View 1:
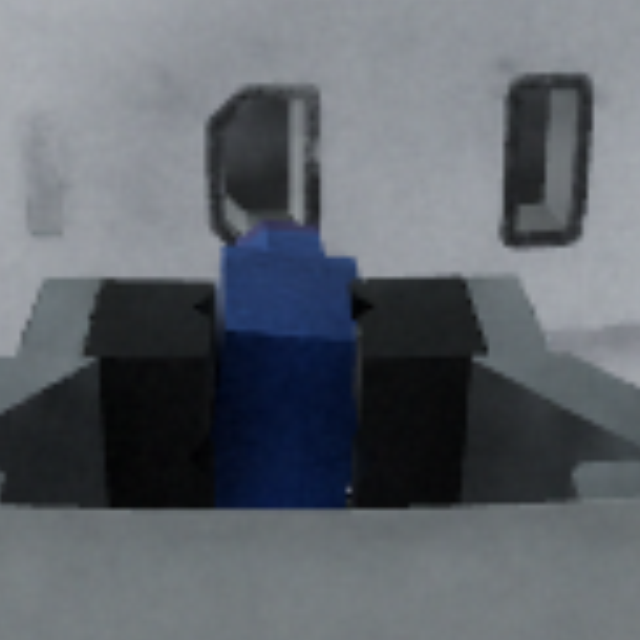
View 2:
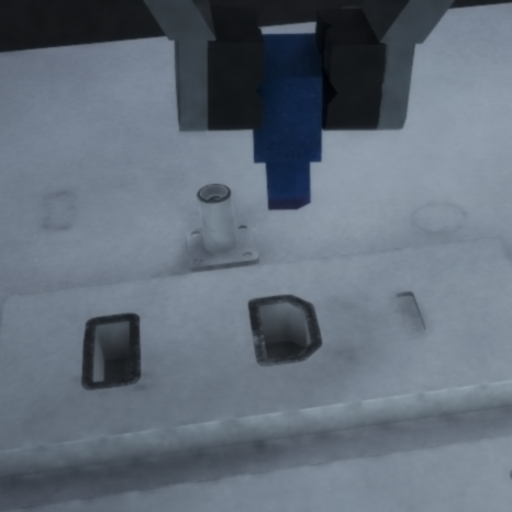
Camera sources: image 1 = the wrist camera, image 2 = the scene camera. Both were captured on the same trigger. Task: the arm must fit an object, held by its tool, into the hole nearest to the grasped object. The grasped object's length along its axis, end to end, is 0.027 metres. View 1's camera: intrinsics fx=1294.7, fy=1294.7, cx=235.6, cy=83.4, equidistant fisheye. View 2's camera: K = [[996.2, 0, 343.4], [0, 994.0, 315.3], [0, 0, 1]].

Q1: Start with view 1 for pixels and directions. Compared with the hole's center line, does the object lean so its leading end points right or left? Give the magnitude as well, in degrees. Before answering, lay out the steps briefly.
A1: Leading end at (266, 300)
20 mm back along its center line: (284, 401)
If it were straight, that would be at (291, 393)
The difference has a component of 8.6 px left
At about 11.48 px/mm, that's 8.6 / 11.48 = 0.7 mm
Its rear end leans asin(0.7 / 20) = 2° that way, so its leading end points right
Answer: Right, 2°
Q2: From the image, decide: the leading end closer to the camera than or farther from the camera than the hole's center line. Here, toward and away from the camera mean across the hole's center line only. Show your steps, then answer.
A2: View 1: leading end at (266, 300), hole at (264, 173)
View 2: leading end at (289, 187), hole at (285, 328)
Let g be the gap along the axis, d the offset away from view 1's camera, and s the offset to the right in view 1
s ≈ -4.0 mm
In view 1 it looks 12.2 mm out along the axis: 0.34 g + 0.94 d + 0.03 s = 12.2
In view 2 it looks 27.5 mm out along the axis: 0.77 g + 0.6 d - 0.21 s = 27.5
Solving: g = 34.0 mm, d = 0.8 mm
Answer: Farther
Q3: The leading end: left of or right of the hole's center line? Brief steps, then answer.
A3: Leading end at (266, 300), hole at (264, 173)
Gap along the axis ≈ 33.6 mm
Pushed straight in, it lands at (236, 191)
Its miss has a component of 32.0 px left
Scale that way ≈ 7.98 px/mm
Offset = 32.0 / 7.98 = 4.0 mm
Answer: Left
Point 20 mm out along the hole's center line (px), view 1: (284, 231)
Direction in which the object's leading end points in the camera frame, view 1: [-0.06, -0.29, 0.96]
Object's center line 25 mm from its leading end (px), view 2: (284, 67)
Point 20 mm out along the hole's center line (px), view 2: (278, 252)
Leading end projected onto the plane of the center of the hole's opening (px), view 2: (300, 319)
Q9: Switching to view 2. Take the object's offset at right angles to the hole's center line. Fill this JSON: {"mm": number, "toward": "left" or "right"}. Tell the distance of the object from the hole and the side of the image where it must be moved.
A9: {"mm": 3.4, "toward": "left"}
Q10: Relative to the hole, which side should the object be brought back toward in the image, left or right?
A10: Left
